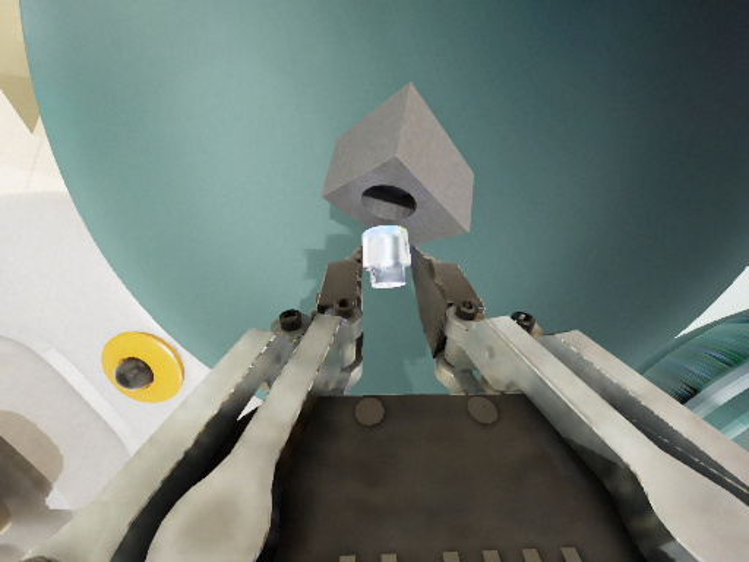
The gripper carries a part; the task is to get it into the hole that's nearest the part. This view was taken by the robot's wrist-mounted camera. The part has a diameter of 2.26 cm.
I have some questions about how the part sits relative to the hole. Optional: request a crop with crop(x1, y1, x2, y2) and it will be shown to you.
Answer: crop(280, 150, 450, 320)
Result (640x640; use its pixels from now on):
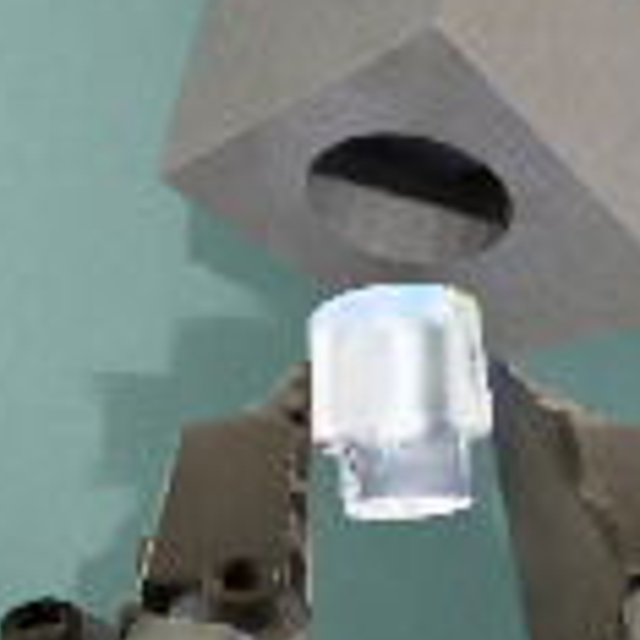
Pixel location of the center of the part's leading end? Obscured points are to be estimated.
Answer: (392, 311)
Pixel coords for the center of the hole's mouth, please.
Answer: (407, 204)
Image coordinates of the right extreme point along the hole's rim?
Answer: (510, 224)
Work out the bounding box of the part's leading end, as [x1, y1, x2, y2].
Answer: [308, 276, 475, 340]
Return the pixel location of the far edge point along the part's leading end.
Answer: (384, 340)
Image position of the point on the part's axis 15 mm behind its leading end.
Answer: (401, 422)
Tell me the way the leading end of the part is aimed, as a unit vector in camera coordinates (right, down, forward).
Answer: [-0.07, -0.98, 0.19]
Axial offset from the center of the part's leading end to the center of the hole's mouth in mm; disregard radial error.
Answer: 14 mm
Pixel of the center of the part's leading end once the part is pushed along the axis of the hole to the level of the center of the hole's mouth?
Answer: (409, 219)
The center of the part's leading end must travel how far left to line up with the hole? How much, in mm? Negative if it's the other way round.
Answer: 1
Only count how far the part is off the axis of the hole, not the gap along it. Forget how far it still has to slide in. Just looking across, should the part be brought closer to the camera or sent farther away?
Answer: closer
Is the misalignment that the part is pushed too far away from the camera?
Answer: Yes
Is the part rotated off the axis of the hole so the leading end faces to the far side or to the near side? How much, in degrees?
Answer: 6.3° to the near side
